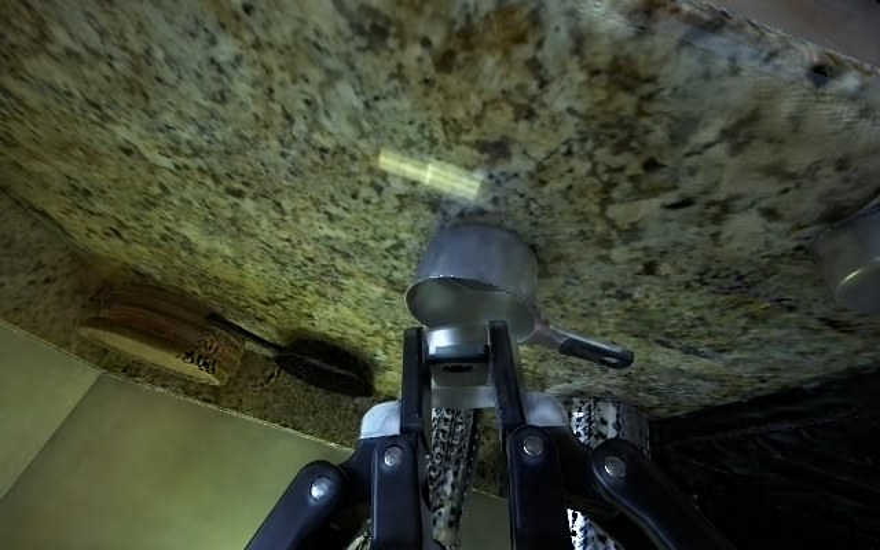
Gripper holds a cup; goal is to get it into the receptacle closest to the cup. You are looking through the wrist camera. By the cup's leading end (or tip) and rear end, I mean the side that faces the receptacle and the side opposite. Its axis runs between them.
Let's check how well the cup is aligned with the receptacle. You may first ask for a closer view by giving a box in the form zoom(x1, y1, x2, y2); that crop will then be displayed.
zoom(350, 200, 590, 440)
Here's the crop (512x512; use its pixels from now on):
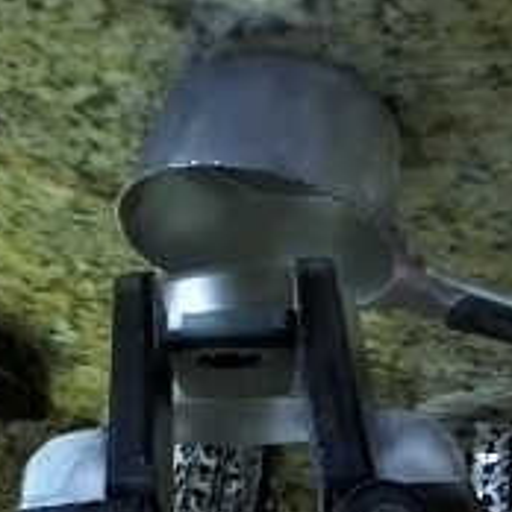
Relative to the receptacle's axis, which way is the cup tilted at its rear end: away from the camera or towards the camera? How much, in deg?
away, 5°
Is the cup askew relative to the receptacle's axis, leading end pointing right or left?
left
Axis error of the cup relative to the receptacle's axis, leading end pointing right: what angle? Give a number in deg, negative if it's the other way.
-16
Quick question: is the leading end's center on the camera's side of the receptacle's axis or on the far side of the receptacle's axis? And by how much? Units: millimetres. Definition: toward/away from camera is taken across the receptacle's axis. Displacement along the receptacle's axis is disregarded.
camera's side, 1.1 mm
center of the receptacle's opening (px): (251, 248)
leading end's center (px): (241, 301)
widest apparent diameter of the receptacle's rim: 280 px
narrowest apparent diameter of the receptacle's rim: 132 px
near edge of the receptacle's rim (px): (269, 174)
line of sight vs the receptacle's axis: 62°
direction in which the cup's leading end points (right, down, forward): [-0.02, -0.88, 0.48]
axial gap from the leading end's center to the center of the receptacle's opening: 18.2 mm
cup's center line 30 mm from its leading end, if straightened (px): (216, 401)
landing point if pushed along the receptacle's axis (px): (254, 246)
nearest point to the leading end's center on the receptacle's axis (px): (238, 301)
